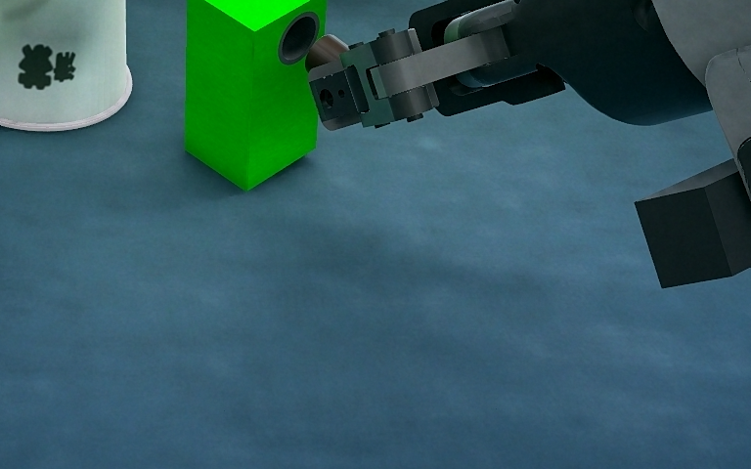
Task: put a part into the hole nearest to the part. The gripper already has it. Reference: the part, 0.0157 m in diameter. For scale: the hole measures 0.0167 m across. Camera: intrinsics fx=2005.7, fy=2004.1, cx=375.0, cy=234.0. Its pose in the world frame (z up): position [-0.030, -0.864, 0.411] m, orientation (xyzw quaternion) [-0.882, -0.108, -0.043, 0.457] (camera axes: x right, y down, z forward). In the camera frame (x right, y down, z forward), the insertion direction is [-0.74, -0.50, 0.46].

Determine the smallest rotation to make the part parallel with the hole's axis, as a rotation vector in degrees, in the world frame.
[0, 0, 4]
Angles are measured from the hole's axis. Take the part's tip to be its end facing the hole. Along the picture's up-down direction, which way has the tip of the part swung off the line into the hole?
Upward
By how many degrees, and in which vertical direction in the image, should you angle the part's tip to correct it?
3° down
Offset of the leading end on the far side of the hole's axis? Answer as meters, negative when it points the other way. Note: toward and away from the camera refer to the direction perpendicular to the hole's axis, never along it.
0.001
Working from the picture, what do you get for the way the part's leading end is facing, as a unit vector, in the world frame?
[-0.80, 0.60, 0.00]
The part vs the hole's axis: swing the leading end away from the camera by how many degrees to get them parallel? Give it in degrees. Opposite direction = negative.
-4
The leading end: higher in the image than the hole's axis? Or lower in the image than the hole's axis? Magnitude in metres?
Lower, 0.001 m
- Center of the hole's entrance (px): [298, 38]
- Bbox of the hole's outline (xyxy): [281, 16, 315, 60]
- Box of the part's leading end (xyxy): [304, 34, 338, 74]
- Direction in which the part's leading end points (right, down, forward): [-0.68, -0.52, 0.51]
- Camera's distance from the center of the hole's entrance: 69.6 cm
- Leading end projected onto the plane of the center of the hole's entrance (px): [298, 40]
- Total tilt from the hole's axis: 4°
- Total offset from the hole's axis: 0.001 m
